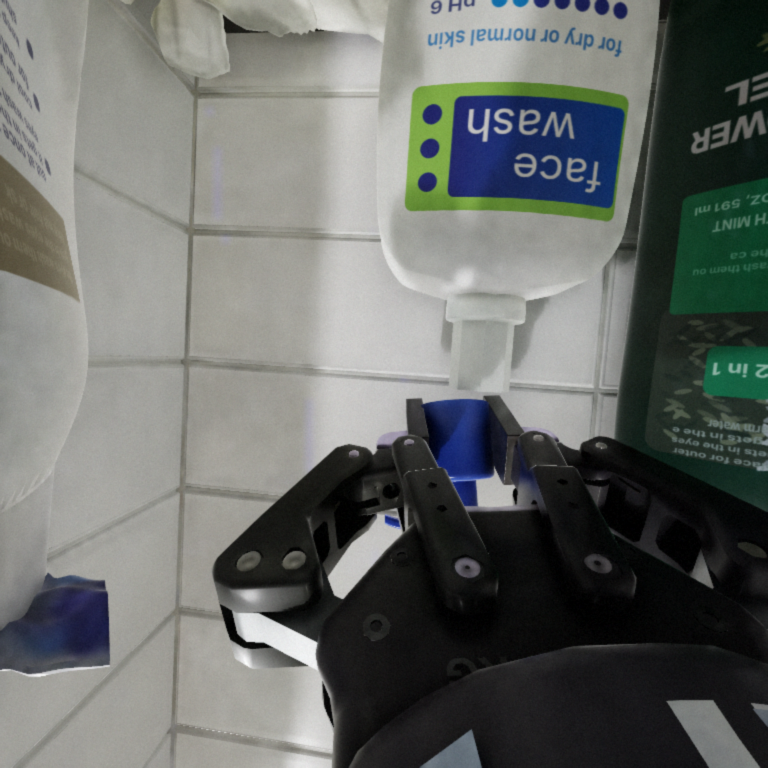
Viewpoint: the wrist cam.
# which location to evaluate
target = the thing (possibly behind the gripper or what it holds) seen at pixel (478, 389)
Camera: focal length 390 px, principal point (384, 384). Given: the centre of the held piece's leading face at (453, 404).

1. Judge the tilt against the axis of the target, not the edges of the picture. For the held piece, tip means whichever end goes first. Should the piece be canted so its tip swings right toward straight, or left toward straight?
Right

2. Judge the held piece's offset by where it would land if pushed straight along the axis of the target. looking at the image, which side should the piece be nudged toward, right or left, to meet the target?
right

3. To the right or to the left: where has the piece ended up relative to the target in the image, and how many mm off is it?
To the left, 10.0 mm

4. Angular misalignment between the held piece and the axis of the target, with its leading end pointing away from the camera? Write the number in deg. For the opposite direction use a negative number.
13.8
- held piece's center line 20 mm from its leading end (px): (456, 451)
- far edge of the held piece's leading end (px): (455, 409)
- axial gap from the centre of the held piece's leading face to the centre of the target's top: 7.3 mm
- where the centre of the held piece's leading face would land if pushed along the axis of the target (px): (454, 388)
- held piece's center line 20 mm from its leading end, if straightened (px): (449, 450)
